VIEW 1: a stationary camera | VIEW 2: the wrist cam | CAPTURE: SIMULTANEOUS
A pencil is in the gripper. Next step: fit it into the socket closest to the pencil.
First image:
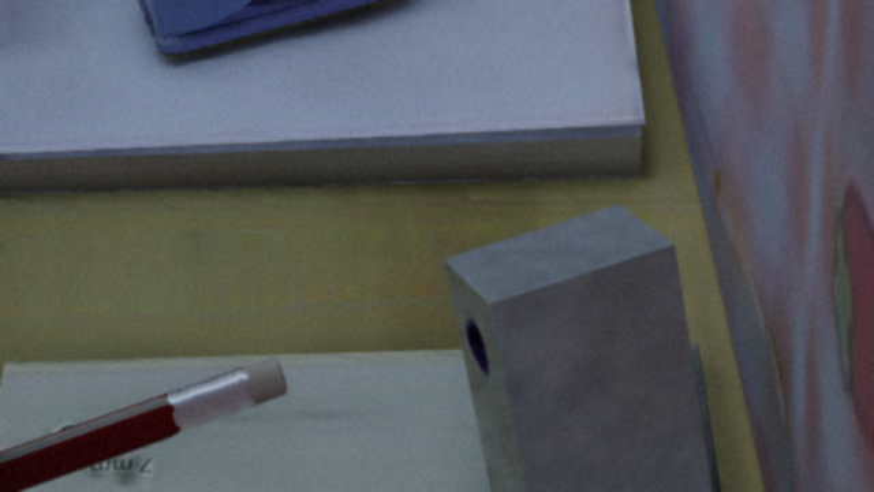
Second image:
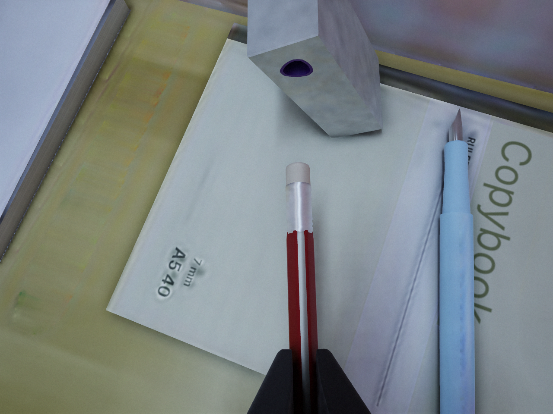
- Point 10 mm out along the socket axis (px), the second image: [297, 98]
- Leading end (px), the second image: [297, 164]
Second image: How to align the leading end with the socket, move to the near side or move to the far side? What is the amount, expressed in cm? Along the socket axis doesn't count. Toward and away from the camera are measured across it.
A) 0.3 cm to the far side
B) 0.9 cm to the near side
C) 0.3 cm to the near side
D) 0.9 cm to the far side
D
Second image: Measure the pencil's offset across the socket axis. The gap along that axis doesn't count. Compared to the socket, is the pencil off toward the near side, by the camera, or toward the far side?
Toward the near side, 9 mm.
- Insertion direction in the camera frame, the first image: [0.93, -0.29, 0.24]
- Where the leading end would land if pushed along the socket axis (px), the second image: [295, 52]
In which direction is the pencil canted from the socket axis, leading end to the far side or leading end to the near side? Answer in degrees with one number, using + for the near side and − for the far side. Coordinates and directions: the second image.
1
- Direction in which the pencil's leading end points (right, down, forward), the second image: [-0.02, -0.98, 0.20]
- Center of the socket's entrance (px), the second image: [296, 69]
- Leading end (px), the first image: [281, 373]
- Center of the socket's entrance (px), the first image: [477, 345]
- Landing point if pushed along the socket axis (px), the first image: [476, 310]
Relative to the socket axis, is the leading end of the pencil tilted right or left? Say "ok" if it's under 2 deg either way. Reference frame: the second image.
ok
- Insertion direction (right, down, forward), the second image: [-0.01, -0.98, 0.22]
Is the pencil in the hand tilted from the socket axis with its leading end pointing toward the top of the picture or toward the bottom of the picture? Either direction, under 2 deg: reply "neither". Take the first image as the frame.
neither
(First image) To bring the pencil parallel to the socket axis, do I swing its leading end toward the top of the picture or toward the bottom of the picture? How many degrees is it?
Down, 2 deg
